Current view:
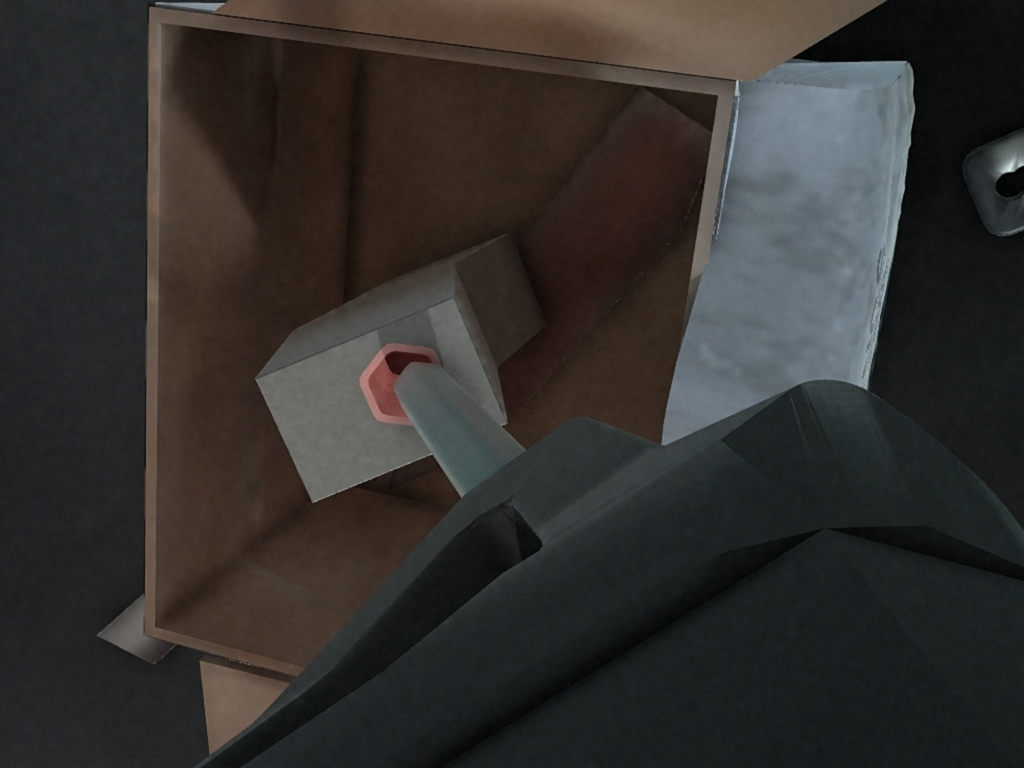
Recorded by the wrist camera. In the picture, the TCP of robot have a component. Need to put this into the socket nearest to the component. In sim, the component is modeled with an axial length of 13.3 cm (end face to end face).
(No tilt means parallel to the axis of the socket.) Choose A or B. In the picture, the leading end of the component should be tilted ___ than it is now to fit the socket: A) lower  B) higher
B
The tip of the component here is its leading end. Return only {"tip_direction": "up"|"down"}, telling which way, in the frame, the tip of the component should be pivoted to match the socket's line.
{"tip_direction": "up"}
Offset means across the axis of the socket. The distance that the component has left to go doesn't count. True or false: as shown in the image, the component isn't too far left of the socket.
True
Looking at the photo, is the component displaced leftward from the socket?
No
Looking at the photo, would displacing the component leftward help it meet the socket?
Yes
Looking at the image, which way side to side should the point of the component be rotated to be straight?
Right
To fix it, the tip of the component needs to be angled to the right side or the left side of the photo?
It needs to be angled to the right side.
